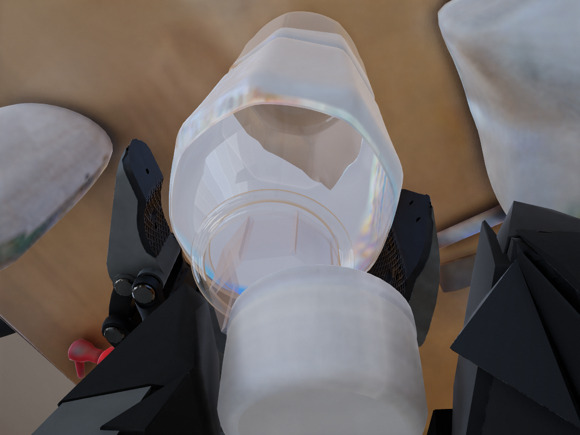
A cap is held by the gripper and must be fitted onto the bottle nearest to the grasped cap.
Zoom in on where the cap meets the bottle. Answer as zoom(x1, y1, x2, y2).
zoom(160, 95, 500, 435)
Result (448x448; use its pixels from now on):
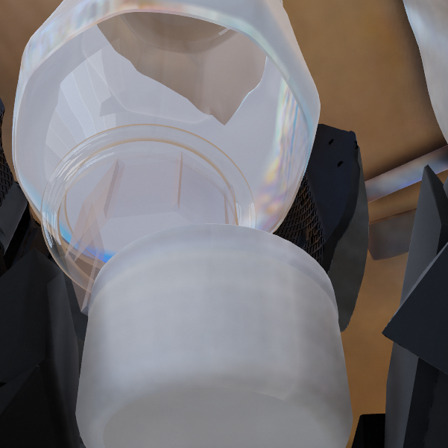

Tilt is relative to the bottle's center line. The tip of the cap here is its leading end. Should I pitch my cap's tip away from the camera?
Yes.

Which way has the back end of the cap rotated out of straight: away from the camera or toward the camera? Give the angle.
Away from the camera, 12°

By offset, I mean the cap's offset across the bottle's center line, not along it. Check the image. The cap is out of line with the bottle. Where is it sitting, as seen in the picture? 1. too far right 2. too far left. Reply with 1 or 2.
1

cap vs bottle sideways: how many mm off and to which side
7.3 mm, right

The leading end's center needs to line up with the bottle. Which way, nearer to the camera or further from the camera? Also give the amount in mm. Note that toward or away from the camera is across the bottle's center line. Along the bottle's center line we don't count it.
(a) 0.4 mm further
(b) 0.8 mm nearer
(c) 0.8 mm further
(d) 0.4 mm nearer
c

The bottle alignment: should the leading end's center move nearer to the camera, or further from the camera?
further

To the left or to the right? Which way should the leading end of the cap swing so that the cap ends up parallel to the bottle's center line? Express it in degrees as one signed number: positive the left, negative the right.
-1

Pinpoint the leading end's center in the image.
(211, 305)

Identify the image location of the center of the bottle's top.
(155, 277)

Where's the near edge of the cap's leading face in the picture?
(220, 221)

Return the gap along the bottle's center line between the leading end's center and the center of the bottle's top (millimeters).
5.7 mm

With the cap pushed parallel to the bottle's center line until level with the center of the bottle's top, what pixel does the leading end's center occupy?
(211, 276)
